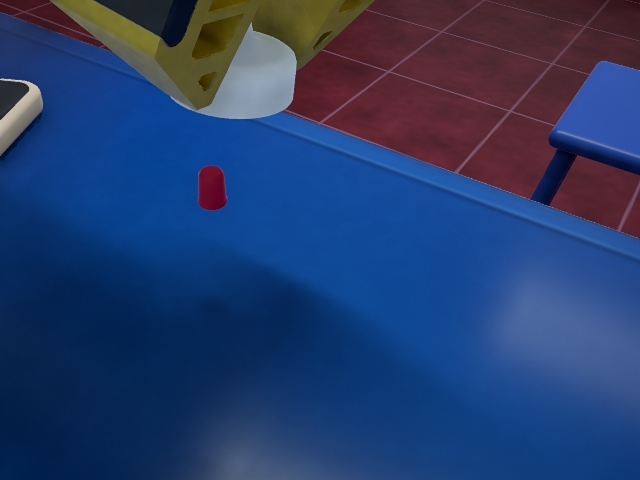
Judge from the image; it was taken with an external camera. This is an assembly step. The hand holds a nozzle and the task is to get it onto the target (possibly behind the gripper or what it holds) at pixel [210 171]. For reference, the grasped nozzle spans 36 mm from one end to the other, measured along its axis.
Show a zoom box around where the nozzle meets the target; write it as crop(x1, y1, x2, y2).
crop(100, 10, 300, 210)
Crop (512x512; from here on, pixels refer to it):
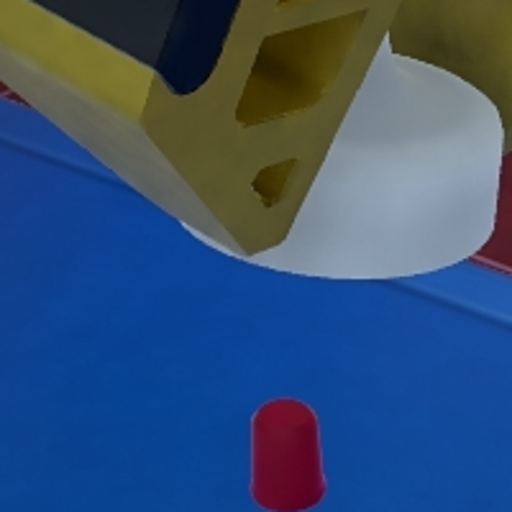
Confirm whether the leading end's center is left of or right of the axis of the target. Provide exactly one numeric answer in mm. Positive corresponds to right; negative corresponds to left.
6.2
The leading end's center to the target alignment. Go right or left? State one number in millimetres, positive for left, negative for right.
6.2
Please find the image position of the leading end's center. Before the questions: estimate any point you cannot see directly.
[334, 207]
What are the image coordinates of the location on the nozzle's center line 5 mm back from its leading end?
[336, 159]
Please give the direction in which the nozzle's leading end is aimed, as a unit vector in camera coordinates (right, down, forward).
[-0.13, 0.81, 0.58]
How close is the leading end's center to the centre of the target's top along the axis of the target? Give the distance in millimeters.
25.1 mm
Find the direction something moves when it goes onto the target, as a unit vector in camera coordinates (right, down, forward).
[-0.06, 0.76, 0.64]
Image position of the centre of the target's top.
[283, 413]
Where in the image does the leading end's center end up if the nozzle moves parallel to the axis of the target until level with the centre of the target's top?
[340, 415]
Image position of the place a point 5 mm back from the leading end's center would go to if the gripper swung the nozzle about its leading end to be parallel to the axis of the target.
[332, 161]
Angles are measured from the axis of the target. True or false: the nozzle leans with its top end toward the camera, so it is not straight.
False
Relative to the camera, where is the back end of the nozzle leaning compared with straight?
Away from the camera
